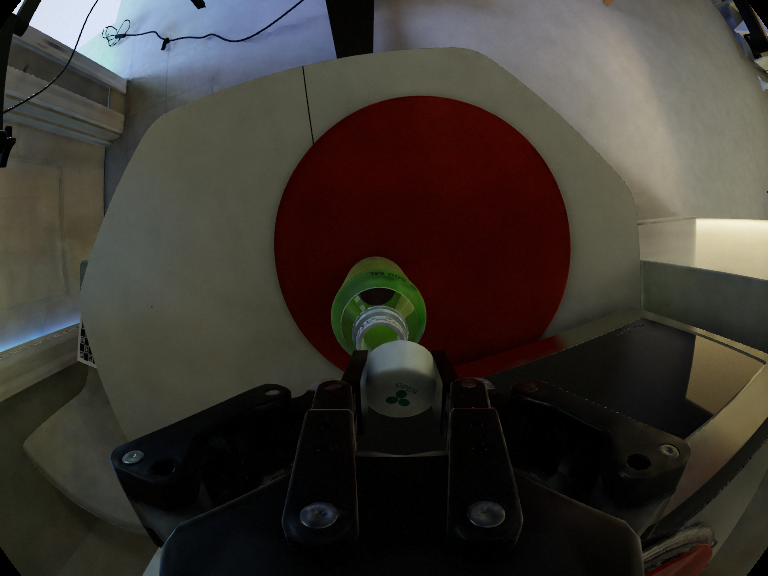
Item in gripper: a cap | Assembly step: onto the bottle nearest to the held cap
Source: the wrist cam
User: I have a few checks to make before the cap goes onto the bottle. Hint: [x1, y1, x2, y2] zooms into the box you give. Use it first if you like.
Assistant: [300, 280, 450, 430]
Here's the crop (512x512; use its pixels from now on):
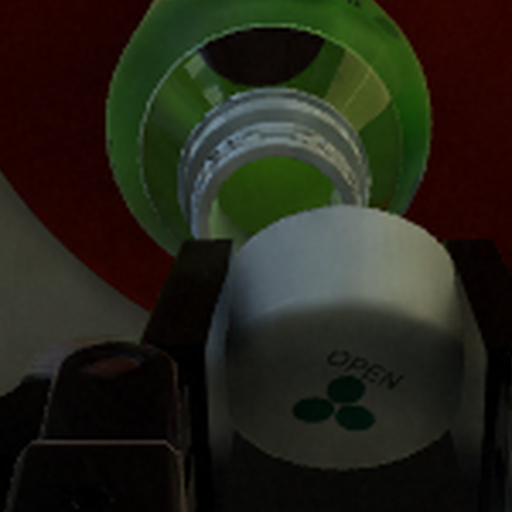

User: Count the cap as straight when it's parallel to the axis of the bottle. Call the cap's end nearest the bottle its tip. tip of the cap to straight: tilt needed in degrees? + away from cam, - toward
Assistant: +18°

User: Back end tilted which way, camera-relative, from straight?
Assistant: Away from the camera.

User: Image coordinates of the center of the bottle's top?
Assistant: x=277, y=222

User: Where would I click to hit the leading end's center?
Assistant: x=342, y=294

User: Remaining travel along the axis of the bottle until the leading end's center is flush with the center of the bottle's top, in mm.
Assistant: 28.2 mm

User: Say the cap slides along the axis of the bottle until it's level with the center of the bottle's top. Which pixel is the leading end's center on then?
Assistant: x=325, y=221
